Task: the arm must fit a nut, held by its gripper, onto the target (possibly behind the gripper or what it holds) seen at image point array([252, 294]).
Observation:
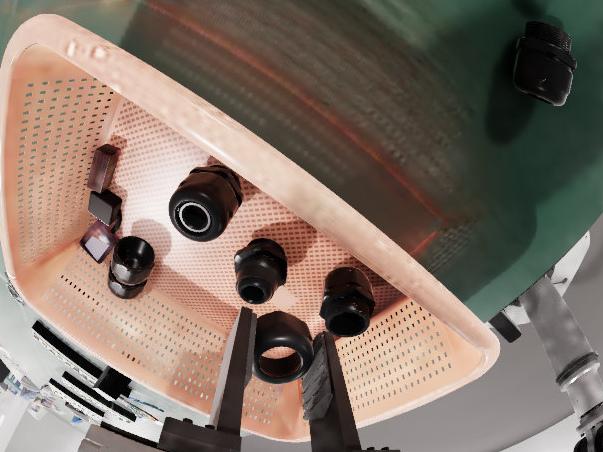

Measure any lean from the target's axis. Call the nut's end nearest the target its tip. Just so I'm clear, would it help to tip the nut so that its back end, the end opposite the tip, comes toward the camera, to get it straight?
No

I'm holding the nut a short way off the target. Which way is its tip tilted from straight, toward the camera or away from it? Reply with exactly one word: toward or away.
away

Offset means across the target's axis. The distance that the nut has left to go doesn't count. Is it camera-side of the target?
No.

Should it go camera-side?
Yes.

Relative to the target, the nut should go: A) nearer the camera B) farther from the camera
A

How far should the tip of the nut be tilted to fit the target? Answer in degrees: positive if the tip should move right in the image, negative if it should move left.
+8°

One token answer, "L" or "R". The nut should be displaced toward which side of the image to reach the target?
L

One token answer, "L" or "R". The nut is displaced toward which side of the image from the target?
R

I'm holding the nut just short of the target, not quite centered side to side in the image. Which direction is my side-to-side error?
Rightward.
